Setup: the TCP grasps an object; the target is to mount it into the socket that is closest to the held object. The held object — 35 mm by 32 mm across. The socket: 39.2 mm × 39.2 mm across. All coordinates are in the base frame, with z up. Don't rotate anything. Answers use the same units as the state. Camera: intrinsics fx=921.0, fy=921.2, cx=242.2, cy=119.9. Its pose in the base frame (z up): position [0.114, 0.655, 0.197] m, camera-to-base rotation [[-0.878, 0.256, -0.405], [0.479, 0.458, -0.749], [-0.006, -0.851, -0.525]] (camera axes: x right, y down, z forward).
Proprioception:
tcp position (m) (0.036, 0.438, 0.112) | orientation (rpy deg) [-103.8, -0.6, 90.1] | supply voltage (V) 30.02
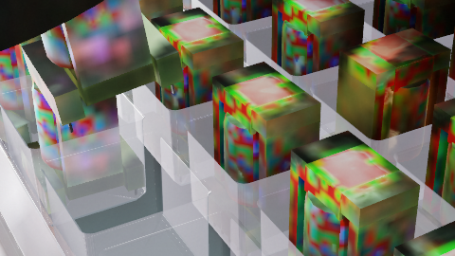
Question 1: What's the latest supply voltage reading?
30.02 V
